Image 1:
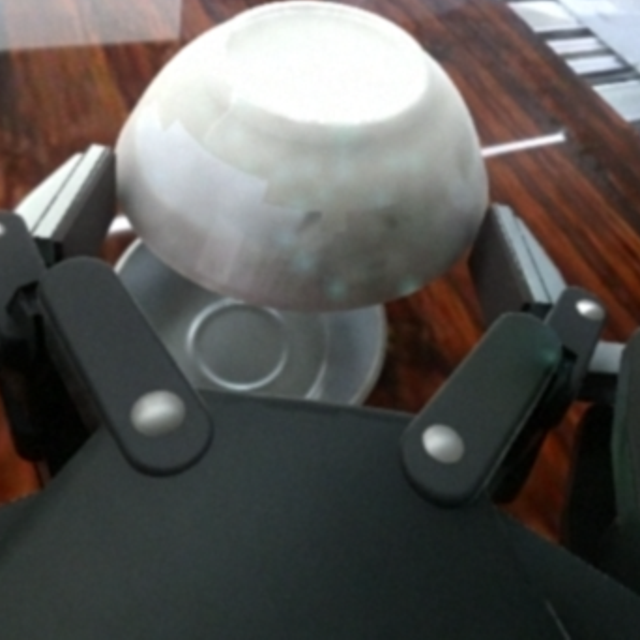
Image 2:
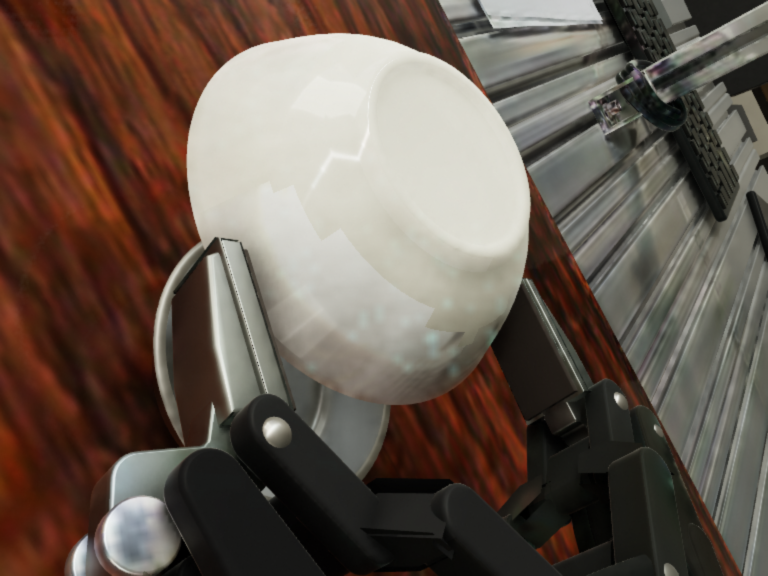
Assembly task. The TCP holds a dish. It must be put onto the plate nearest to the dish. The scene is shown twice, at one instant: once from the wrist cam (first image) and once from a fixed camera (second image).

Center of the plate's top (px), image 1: (251, 307)
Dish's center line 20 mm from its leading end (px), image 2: (419, 176)
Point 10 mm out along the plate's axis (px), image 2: (315, 350)

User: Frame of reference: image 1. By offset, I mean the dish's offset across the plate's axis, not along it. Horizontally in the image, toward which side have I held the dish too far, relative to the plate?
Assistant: The right.
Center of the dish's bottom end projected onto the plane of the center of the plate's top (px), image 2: (296, 252)
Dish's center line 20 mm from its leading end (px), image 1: (318, 98)

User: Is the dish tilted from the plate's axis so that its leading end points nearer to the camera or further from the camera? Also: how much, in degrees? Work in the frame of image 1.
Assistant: 1° nearer

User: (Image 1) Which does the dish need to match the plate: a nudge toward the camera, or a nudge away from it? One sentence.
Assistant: It needs a nudge toward the camera.
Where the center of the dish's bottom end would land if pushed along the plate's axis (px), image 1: (290, 223)
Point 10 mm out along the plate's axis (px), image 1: (257, 286)
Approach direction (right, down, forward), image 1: [-0.24, 0.66, 0.71]
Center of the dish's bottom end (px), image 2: (367, 212)
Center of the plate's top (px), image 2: (290, 360)
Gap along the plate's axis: 29 mm
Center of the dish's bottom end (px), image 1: (309, 156)
